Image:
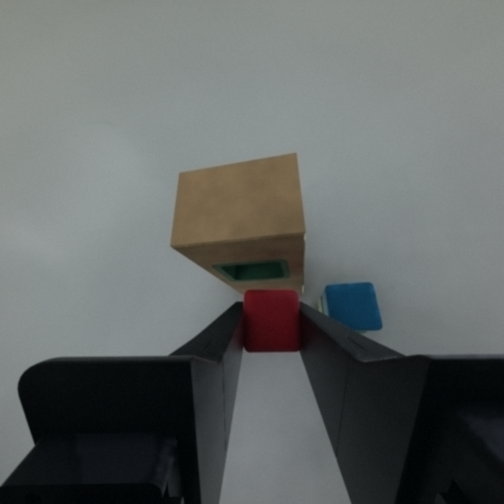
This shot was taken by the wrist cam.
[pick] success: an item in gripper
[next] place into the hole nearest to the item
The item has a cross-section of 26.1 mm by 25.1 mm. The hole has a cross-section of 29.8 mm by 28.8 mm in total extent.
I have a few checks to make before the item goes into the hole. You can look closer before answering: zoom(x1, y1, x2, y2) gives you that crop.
zoom(190, 220, 370, 400)
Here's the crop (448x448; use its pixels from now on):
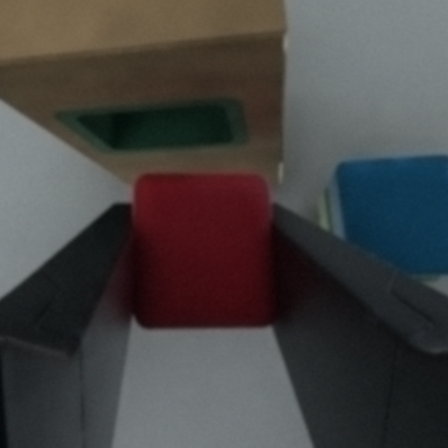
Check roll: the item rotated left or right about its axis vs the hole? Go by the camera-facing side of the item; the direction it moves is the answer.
Right
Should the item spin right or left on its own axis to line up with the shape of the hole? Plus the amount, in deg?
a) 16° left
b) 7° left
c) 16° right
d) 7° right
a
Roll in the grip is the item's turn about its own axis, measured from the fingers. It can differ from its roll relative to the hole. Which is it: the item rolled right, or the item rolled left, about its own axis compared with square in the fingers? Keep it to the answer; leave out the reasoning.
Right
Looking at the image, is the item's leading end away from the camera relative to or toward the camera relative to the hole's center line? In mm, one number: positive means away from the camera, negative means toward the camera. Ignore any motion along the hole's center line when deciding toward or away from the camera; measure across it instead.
+0.3
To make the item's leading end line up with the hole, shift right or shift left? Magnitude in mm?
Left, 6.5 mm
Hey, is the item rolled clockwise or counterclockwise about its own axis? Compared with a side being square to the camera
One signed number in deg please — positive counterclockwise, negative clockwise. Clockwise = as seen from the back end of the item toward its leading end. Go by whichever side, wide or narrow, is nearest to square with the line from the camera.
-8
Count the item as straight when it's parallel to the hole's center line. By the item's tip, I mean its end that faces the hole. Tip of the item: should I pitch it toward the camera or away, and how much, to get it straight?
Away, 5°
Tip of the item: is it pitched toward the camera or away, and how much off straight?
Toward, 5°
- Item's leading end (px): [194, 178]
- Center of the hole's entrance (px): [160, 130]
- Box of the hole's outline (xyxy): [70, 103, 235, 151]
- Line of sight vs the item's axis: 84°
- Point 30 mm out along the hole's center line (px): [164, 283]
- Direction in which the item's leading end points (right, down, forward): [0.00, -0.96, 0.27]
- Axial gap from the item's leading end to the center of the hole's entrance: 10.1 mm
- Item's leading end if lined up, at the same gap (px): [162, 179]
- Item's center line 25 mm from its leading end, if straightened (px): [200, 312]
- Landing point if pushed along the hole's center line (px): [192, 130]
